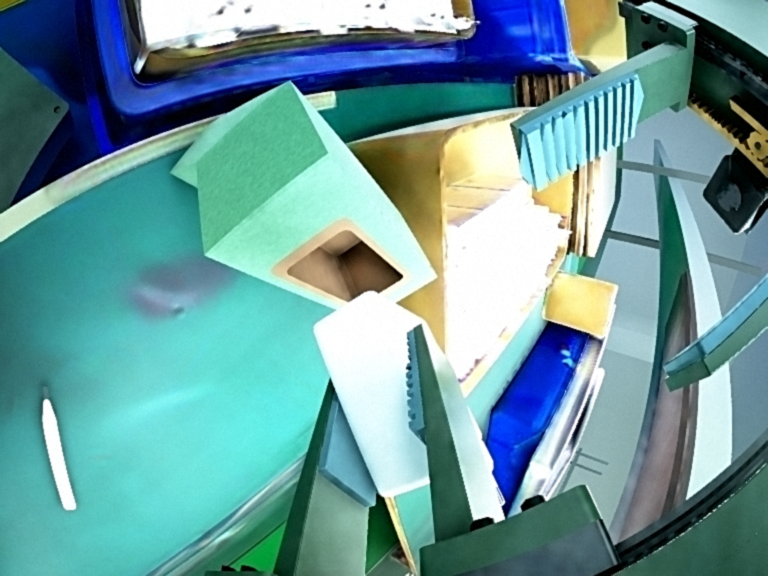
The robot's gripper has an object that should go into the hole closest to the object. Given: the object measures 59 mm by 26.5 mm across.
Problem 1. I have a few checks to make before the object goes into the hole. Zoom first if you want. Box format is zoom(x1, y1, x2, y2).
zoom(160, 120, 480, 440)
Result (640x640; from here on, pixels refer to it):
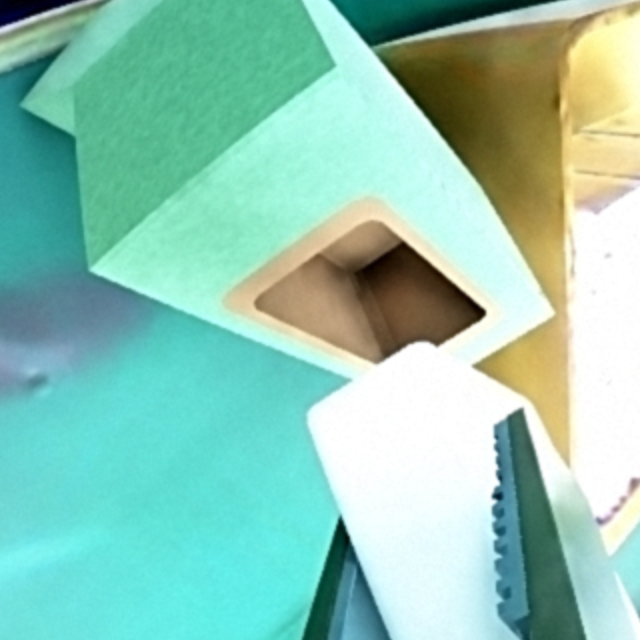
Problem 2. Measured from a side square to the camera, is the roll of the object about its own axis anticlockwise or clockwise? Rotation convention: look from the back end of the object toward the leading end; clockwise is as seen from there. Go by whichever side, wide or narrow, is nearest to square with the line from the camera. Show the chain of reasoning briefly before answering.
Across its leading end, its midline runs from (381, 430) to (482, 370)
Square to the camera, that would run from (374, 426) to (486, 376)
So it's rolled about 19° anticlockwise
=> anticlockwise
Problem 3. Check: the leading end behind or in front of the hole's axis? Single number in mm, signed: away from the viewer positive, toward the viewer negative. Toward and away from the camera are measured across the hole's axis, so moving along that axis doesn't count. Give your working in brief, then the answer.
Leading end at (430, 401), hole at (386, 310)
Gap along the axis ≈ 25.0 mm
Pushed straight in, it lands at (386, 303)
Its miss has a component of 6.2 px toward the viewer
Scale that way ≈ 2.18 px/mm
Offset = 6.2 / 2.18 = 2.8 mm
=> -2.8
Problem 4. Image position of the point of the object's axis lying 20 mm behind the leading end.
(470, 489)
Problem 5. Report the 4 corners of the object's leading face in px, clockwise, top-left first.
(300, 407), (418, 332), (525, 396), (438, 446)
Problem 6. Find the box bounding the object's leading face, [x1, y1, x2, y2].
[300, 332, 525, 446]
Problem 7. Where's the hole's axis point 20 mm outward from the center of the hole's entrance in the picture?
(420, 386)
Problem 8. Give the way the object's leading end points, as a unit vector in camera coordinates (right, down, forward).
[-0.39, -0.82, 0.42]
